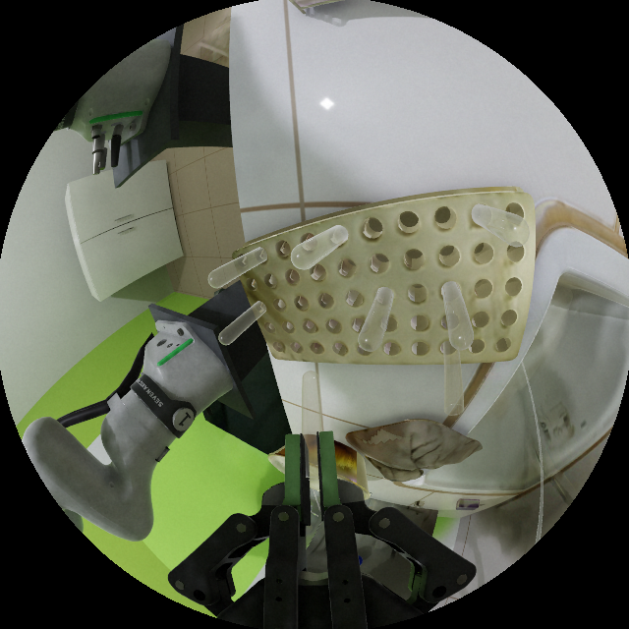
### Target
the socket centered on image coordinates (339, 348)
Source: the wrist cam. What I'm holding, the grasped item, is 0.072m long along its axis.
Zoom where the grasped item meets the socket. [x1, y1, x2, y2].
[220, 280, 380, 440]
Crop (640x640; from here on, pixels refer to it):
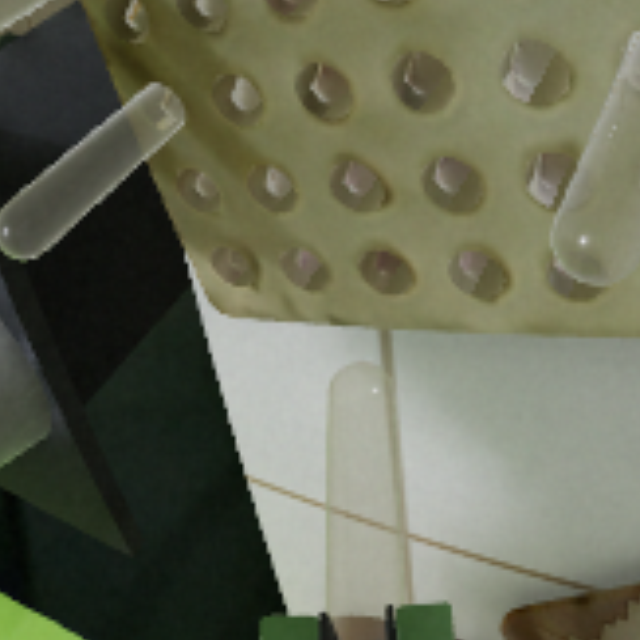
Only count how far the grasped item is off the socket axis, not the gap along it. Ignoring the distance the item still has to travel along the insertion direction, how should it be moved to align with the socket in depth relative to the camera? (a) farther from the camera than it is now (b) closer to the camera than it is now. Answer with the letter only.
a
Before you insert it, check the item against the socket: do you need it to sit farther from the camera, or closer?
Farther
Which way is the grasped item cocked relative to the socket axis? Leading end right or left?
Left
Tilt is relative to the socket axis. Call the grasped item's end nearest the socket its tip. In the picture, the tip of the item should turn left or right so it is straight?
right
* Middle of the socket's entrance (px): (476, 274)
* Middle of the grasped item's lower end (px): (360, 368)
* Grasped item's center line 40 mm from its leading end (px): (364, 581)
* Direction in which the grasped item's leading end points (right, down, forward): [-0.03, -0.60, 0.80]
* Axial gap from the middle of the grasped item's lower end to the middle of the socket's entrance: 35.6 mm
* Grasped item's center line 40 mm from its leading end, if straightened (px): (243, 551)
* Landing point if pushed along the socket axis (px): (436, 244)
